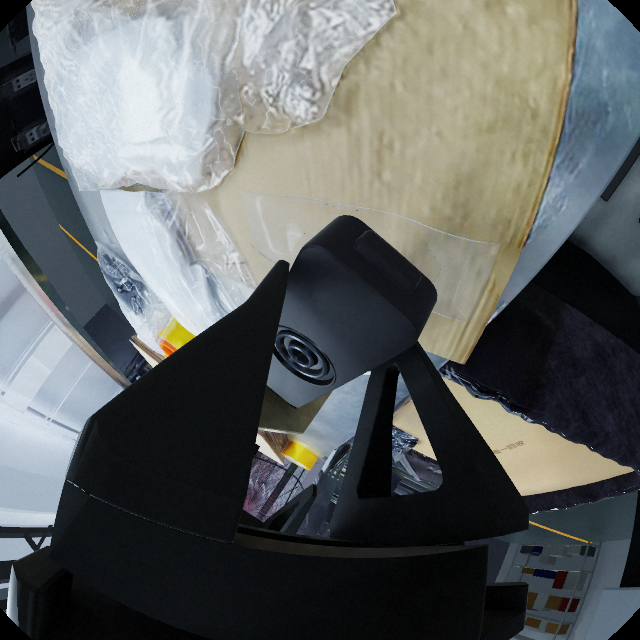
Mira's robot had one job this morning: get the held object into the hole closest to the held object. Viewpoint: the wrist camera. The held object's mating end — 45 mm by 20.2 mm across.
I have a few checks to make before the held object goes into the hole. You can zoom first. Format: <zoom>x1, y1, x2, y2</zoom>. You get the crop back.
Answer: <zoom>160, 200, 440, 480</zoom>
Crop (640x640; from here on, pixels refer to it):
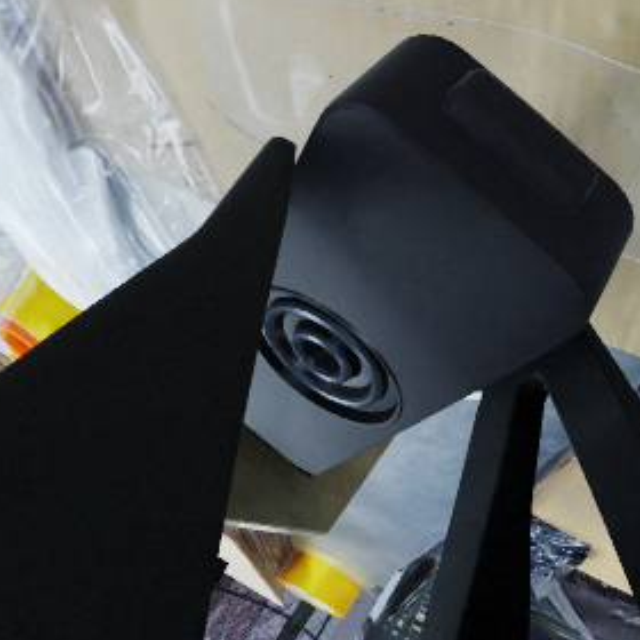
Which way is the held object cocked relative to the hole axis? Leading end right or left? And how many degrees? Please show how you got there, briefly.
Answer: Leading end at [271, 403]
50 mm back along its center line: [324, 348]
If it were straight, that would be at [325, 352]
The difference has a component of 0.6 px left
At about 4.43 px/mm, that's 0.6 / 4.43 = 0.1 mm
Its back end leans asin(0.1 / 50) = 0° that way
Answer: 0°
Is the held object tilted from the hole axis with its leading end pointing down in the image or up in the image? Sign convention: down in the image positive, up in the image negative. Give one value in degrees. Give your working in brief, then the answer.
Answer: Leading end at [271, 403]
50 mm back along its center line: [324, 348]
If it were straight, that would be at [325, 352]
The difference has a component of 3.9 px up in the image
At about 4.38 px/mm, that's 3.9 / 4.38 = 0.9 mm
Its back end leans asin(0.9 / 50) = 1° that way, so its leading end points down in the image
Answer: +1
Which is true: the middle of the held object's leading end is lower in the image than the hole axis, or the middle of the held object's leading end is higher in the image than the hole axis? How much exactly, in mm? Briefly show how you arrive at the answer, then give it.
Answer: Leading end at [271, 403], hole at [271, 400]
Gap along the axis ≈ 7.1 mm
Pushed straight in, it lands at [265, 409]
Its miss has a component of 8.7 px down in the image
Scale that way ≈ 3.29 px/mm
Offset = 8.7 / 3.29 = 2.6 mm
Answer: Lower, 2.6 mm
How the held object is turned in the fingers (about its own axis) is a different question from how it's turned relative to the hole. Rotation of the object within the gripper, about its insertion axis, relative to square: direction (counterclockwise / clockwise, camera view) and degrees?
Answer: clockwise, 22°
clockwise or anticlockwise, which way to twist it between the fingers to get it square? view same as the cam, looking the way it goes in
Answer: anticlockwise
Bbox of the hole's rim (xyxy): [185, 323, 353, 480]
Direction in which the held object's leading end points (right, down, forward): [-0.36, 0.41, 0.84]
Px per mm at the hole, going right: 3.3
